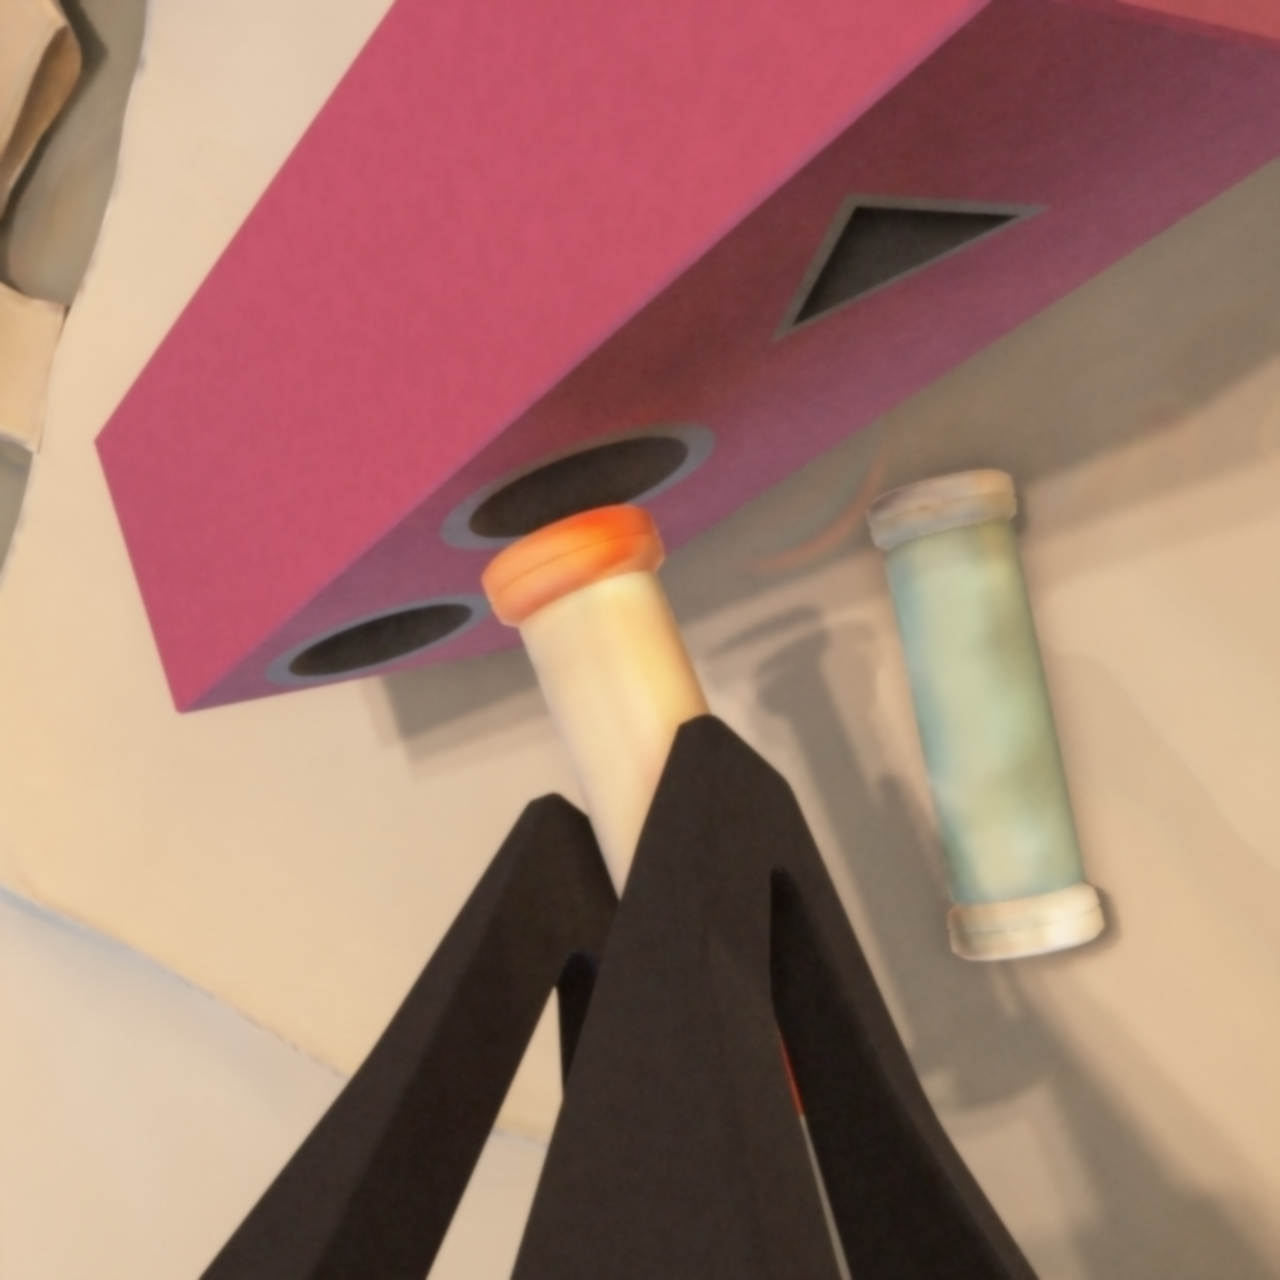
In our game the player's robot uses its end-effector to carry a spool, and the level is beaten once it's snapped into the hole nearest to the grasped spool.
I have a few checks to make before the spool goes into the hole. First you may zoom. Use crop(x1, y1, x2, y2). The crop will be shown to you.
crop(210, 320, 780, 890)
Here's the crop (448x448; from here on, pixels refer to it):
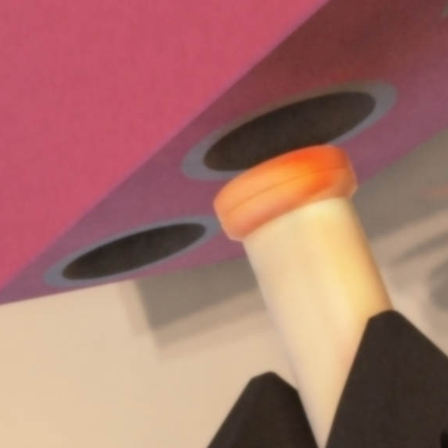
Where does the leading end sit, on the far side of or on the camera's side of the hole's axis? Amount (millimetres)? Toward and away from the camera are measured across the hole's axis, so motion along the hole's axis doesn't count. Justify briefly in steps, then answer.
Leading end at [277, 172], hole at [289, 133]
Gap along the axis ≈ 5.7 mm
Pushed straight in, it lands at [263, 131]
Its miss has a component of 10.6 px towards the camera
Scale that way ≈ 2.16 px/mm
Offset = 10.6 / 2.16 = 4.9 mm
Final answer: camera's side, 4.9 mm
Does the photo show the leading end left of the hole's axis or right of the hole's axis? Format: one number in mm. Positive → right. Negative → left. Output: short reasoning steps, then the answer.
Leading end at [277, 172], hole at [289, 133]
Gap along the axis ≈ 5.7 mm
Pushed straight in, it lands at [263, 131]
Its miss has a component of 24.8 px left
Scale that way ≈ 7.75 px/mm
Offset = 24.8 / 7.75 = 3.2 mm
Final answer: -3.2
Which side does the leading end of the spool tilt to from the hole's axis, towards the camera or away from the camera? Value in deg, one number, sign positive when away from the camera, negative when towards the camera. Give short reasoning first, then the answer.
If it were straight, the spool would be seen about 76° from end-on
It's seen about 77° from end-on
Its tail end leans 77 - 76 = 1° away from the camera, so its leading end points towards the camera
Final answer: -1
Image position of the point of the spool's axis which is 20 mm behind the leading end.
[333, 320]
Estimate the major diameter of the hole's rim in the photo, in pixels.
183 px
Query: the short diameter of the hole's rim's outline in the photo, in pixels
51 px
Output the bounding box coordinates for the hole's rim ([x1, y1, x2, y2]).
[203, 91, 375, 171]
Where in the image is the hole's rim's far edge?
[297, 156]
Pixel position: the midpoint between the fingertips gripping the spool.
[351, 367]
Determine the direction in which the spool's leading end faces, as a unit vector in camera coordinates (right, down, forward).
[-0.35, -0.92, 0.15]
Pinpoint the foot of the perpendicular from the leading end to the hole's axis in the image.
[304, 173]
